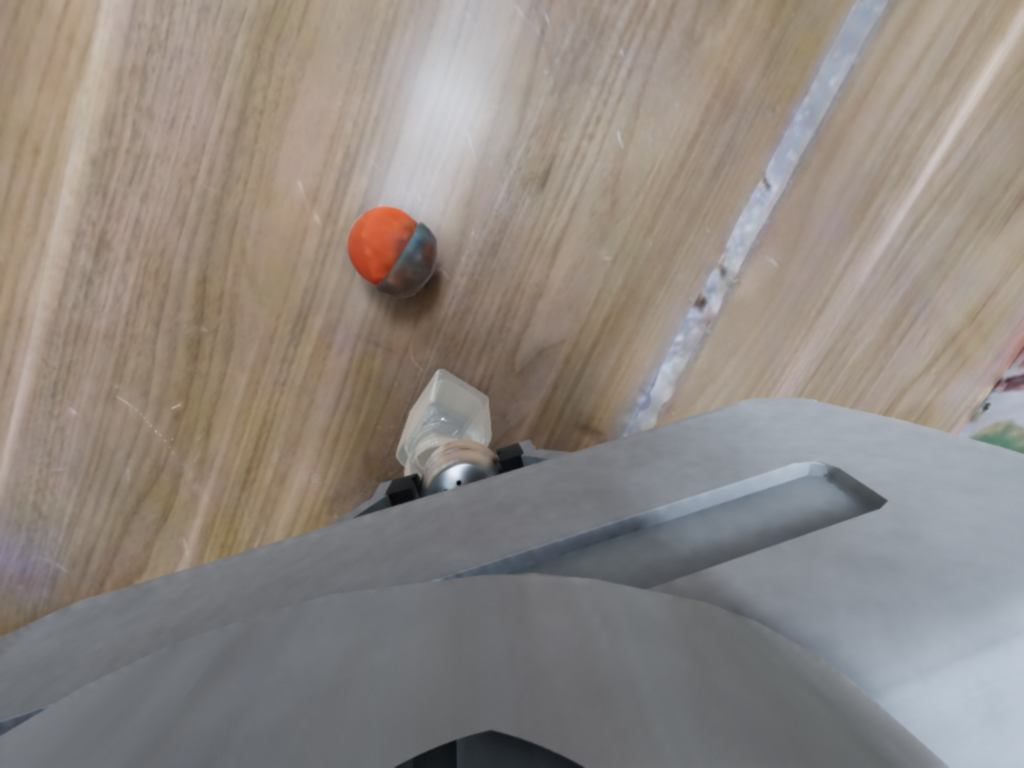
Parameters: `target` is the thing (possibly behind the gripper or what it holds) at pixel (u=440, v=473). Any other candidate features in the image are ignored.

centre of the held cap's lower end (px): (462,477)
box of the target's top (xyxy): [404, 440, 476, 504]
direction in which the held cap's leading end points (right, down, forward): [-0.14, -0.12, 0.98]
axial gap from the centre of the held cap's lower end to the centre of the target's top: 5.0 mm
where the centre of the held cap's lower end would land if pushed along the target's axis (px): (463,472)
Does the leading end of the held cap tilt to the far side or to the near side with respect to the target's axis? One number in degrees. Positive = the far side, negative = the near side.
7.3
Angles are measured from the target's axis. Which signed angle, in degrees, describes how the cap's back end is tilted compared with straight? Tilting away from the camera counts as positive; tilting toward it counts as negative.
-7.3°
